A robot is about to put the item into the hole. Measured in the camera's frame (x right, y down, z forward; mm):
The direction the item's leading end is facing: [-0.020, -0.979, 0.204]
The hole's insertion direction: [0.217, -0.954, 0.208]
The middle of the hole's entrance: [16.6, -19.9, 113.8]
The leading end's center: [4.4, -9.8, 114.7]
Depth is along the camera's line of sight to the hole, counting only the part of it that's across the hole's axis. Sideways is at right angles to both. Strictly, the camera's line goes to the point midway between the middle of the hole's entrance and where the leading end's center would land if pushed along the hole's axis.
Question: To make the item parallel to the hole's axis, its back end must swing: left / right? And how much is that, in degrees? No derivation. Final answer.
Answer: Left, 14 degrees

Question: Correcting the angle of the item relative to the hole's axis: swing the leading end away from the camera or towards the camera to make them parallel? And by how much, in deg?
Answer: Away, 1 degree

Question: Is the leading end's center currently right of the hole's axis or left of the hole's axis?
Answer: Left

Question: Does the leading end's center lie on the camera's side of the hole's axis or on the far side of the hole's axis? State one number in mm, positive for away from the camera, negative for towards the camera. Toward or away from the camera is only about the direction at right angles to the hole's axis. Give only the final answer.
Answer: +2.9
